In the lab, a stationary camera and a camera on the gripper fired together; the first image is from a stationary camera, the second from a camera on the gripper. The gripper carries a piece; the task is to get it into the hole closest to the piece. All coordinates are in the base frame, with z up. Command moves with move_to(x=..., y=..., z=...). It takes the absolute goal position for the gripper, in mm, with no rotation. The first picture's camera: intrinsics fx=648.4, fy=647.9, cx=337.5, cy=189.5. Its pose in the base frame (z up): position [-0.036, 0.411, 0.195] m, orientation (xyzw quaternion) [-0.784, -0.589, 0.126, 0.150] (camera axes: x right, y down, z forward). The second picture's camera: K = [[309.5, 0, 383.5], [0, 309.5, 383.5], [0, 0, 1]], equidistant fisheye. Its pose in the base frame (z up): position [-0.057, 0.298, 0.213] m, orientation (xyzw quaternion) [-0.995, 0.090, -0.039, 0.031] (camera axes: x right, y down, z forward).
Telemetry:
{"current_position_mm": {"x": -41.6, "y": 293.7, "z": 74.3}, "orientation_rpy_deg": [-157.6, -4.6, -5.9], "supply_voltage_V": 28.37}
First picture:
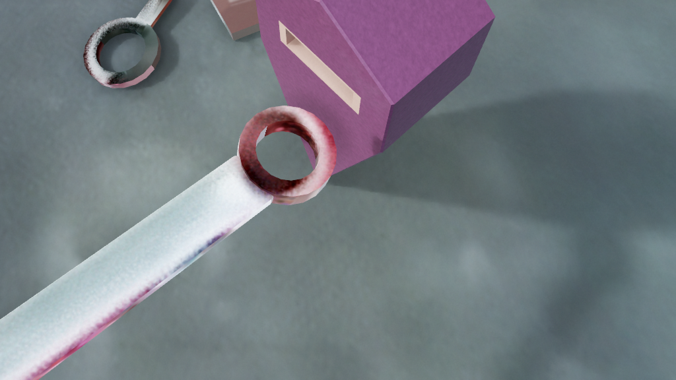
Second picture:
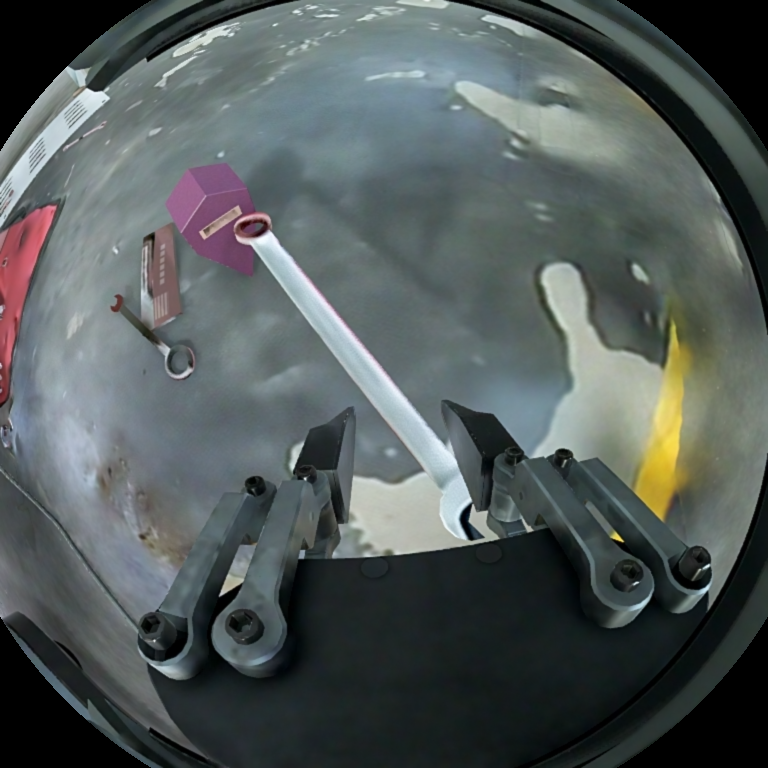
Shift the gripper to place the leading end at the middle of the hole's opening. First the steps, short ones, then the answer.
Now at {"x": -41.6, "y": 293.7, "z": 74.3}
Move by {"x": -18.2, "y": 4.0, "z": -1.3}
x: -41.6 - 18.2 = -59.8
y: 293.7 + 4.0 = 297.7
z: 74.3 - 1.3 = 73.0
=> move_to(x=-59.8, y=297.7, z=73.0)
